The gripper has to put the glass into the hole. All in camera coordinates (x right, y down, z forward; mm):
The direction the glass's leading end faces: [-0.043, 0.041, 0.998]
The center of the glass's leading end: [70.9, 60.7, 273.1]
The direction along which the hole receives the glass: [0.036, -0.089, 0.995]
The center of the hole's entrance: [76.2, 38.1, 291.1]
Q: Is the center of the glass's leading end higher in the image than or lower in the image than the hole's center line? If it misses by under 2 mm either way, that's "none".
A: lower

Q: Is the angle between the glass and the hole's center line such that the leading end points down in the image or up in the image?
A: down

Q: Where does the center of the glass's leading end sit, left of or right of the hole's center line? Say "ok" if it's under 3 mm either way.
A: left

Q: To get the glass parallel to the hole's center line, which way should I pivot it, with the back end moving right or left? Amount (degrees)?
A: 4.5° left
